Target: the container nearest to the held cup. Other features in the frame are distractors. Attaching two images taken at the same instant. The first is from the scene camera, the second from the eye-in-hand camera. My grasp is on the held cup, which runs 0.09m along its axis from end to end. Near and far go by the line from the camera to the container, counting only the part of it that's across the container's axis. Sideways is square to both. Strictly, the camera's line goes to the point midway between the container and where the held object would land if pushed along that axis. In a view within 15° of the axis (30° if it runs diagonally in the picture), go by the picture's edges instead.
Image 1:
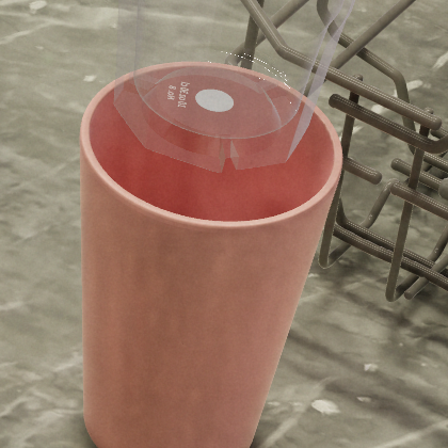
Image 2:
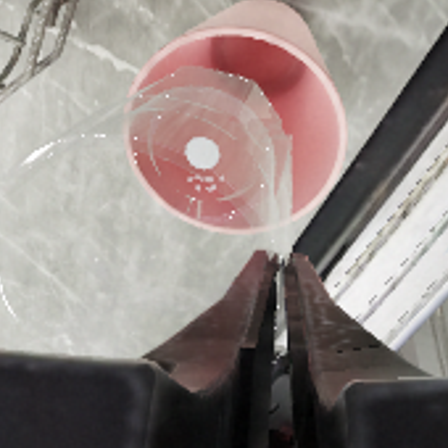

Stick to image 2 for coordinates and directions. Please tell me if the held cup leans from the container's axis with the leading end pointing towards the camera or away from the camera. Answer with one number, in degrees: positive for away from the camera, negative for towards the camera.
0.6
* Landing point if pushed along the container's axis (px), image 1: [210, 123]
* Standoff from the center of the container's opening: 3 mm
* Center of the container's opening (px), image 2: [232, 139]
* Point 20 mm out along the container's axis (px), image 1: [219, 94]
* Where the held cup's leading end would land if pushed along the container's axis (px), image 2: [207, 143]

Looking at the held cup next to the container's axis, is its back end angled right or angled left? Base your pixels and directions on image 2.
Left

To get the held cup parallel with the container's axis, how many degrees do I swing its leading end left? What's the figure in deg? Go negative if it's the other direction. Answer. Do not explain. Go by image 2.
4.3
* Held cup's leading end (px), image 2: [206, 146]
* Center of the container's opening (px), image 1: [212, 141]

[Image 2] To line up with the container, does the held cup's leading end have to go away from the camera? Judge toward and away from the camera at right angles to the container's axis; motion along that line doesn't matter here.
No

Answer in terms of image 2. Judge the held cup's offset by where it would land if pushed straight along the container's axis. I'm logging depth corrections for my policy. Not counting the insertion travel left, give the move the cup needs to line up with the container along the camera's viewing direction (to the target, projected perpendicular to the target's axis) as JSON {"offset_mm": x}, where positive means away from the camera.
{"offset_mm": -5}
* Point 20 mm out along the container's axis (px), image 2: [225, 162]
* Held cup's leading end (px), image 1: [211, 115]

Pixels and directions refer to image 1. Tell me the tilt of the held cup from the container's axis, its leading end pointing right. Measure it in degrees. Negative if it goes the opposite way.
-2.1

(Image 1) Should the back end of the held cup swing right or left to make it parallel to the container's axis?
Left
